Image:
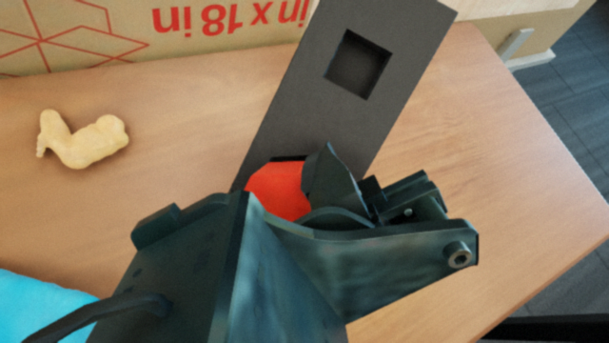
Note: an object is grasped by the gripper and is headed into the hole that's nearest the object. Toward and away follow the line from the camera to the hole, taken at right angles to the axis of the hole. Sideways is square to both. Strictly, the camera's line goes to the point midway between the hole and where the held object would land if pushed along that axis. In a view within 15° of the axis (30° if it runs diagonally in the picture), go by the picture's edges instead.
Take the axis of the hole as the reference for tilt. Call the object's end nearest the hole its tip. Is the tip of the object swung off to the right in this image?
Yes.
